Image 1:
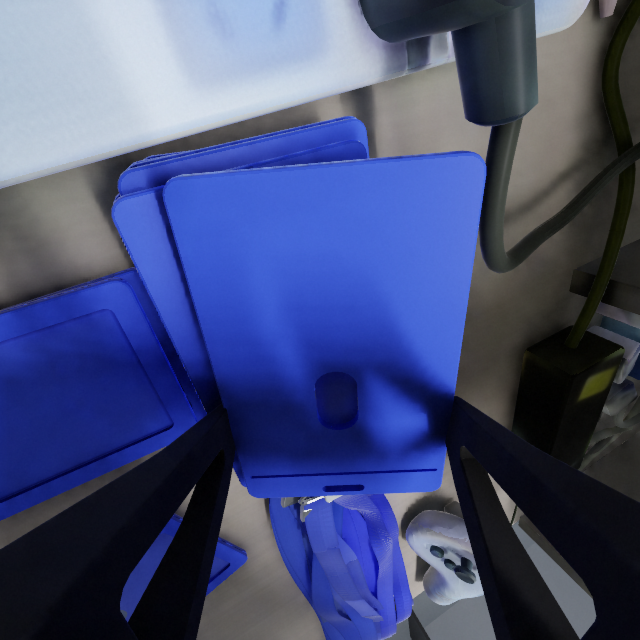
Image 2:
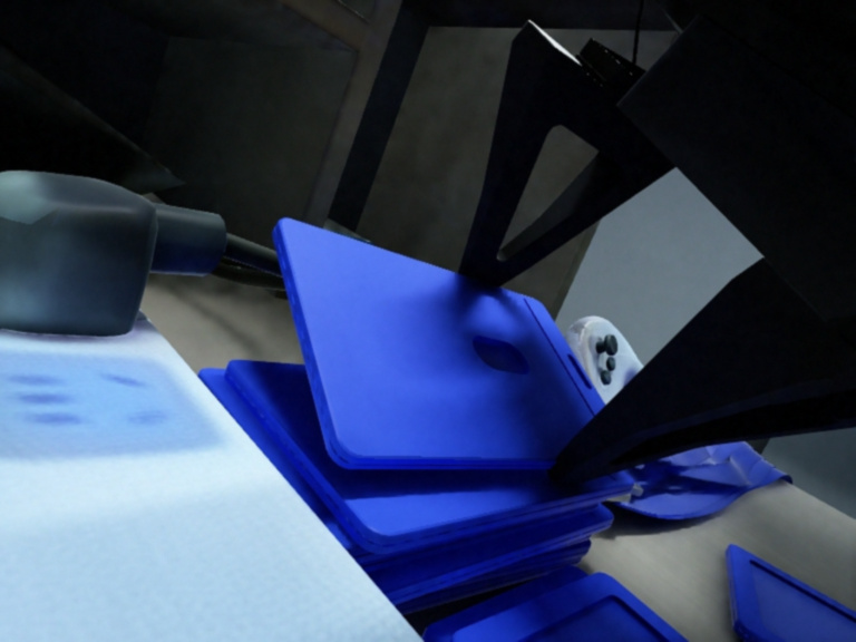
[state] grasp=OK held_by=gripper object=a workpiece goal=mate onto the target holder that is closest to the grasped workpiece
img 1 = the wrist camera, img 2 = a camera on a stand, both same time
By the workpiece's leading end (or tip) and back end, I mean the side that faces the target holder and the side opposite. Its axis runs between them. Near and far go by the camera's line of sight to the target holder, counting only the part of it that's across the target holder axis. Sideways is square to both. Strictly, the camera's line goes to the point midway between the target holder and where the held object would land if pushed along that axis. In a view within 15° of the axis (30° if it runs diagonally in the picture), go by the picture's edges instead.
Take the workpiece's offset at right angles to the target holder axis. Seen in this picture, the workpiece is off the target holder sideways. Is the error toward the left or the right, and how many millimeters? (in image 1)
Toward the right, 4.4 mm
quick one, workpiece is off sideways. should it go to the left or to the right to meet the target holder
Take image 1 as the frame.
to the left
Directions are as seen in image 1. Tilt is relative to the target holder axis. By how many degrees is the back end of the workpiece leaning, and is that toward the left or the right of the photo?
23°, toward the left.
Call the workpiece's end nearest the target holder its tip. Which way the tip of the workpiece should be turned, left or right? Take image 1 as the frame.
It should be turned to the left.
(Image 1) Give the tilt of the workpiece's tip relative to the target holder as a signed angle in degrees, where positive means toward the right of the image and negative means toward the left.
+23°
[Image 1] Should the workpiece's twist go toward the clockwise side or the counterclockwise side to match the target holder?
counterclockwise
